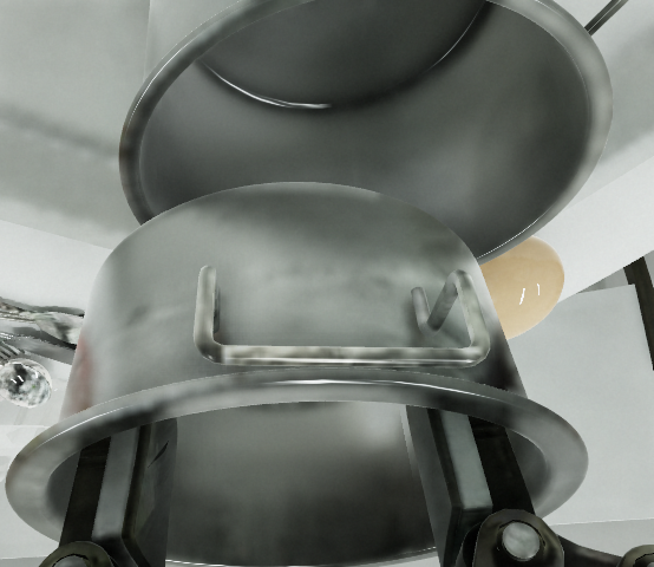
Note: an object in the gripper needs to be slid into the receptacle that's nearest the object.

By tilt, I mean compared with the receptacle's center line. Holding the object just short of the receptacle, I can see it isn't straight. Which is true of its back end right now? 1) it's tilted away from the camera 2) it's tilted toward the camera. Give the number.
2
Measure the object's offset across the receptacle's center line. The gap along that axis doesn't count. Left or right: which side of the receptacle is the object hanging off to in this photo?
left
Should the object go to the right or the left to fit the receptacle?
It should go to the right.
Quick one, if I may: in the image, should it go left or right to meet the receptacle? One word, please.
right
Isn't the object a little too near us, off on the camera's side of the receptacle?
No
